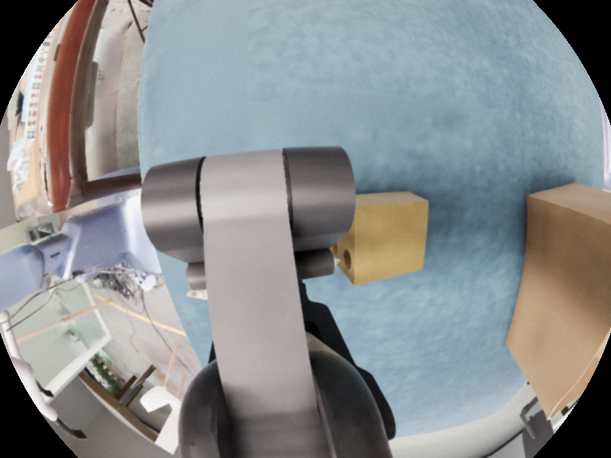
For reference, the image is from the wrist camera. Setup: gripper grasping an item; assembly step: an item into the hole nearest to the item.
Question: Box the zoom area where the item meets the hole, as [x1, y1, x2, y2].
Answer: [310, 190, 410, 290]
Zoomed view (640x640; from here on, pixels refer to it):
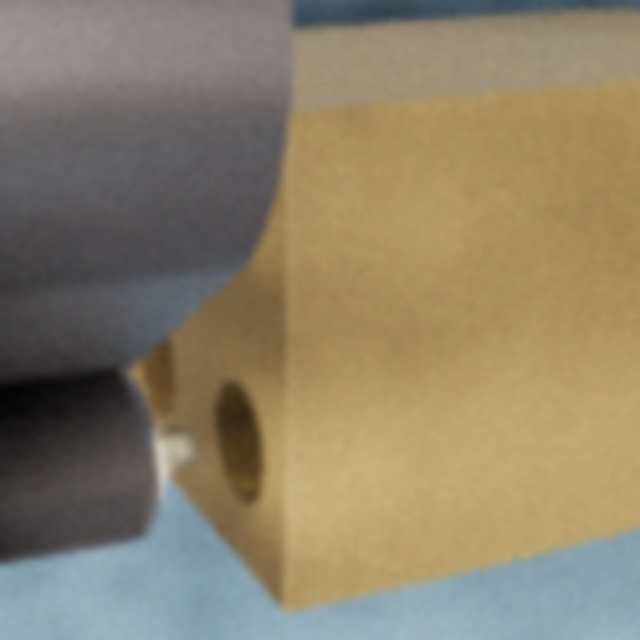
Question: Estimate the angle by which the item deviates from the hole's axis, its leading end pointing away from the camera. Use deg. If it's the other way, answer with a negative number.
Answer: 12
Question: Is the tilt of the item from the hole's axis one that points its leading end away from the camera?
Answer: yes
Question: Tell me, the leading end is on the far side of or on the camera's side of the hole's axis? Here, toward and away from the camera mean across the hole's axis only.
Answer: camera's side
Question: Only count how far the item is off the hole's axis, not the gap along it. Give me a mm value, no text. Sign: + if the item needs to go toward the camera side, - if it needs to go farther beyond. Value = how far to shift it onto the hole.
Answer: -3
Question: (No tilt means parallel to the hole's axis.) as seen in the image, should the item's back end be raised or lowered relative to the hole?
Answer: it should be raised.
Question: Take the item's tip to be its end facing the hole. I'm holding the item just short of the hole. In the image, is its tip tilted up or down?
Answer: Up
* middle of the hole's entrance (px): [239, 442]
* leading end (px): [187, 442]
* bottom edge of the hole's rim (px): [249, 504]
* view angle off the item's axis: 61 degrees
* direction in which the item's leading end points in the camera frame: [0.91, -0.17, 0.39]
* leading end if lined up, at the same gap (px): [180, 452]
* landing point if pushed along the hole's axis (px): [246, 432]
